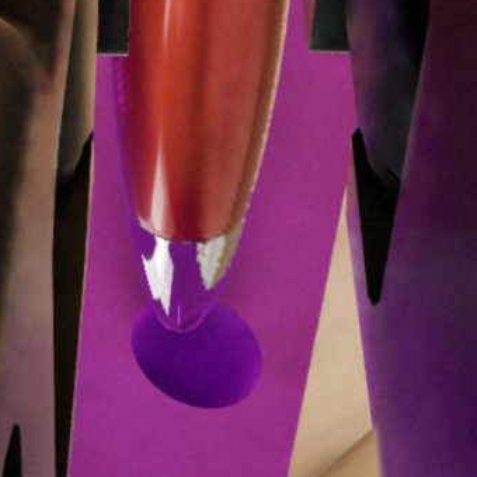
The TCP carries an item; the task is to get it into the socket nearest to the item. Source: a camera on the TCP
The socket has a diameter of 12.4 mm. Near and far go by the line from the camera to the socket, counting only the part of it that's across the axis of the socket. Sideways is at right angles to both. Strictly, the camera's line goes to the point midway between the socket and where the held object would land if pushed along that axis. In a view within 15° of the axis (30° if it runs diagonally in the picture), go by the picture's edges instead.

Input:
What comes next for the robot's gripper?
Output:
Tilt the item's back end 13° to the right and 5° away from the viewer, pivoting on its leading end. Move the item 3 mm to the right and 4 mm away from the viewer. Then push it straight in.
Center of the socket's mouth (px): x=197, y=348
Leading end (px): x=179, y=316
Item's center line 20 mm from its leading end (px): x=191, y=152
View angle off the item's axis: 39°
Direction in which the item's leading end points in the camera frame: [-0.04, 0.80, 0.59]
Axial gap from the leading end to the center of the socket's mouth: 7 mm
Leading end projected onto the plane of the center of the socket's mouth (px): x=157, y=366
